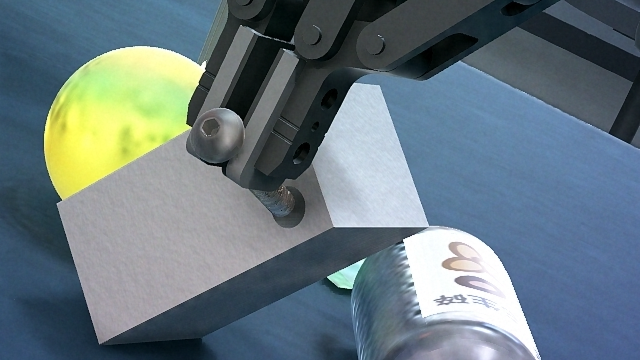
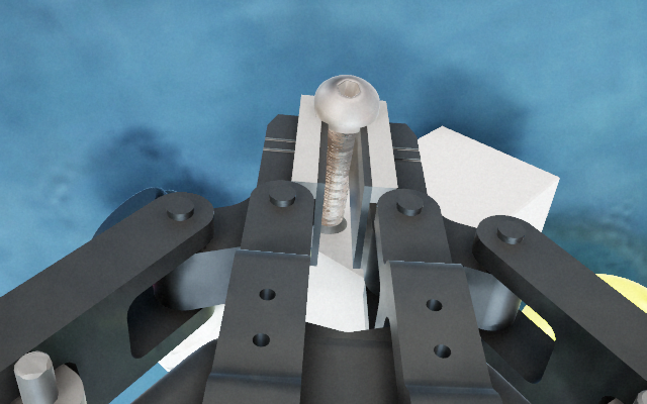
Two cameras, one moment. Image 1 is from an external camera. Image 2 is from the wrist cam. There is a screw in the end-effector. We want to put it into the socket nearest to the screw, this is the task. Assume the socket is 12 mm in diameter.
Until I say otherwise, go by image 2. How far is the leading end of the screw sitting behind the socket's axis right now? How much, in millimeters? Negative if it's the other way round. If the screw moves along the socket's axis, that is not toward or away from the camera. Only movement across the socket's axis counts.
-0.3
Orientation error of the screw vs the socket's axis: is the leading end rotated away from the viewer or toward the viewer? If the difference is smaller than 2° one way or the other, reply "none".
away
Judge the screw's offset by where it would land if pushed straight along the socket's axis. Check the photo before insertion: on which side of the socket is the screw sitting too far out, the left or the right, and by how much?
The right, 0.7 mm
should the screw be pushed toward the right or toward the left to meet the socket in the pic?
toward the left
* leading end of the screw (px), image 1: (282, 205)
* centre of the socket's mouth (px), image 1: (288, 207)
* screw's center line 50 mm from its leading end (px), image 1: (216, 134)
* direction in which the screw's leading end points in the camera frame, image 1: [0.33, 0.38, 0.87]
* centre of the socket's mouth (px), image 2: (326, 221)
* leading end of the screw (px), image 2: (329, 216)
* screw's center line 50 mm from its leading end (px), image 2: (347, 102)
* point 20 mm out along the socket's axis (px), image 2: (335, 160)
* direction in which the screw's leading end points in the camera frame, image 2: [-0.07, 0.53, 0.85]
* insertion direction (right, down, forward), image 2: [-0.12, 0.84, 0.54]
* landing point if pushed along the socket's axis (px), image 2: (328, 222)
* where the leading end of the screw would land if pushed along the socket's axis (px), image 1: (287, 205)
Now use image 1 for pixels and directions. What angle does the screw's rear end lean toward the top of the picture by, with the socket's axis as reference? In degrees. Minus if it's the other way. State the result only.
+21.3
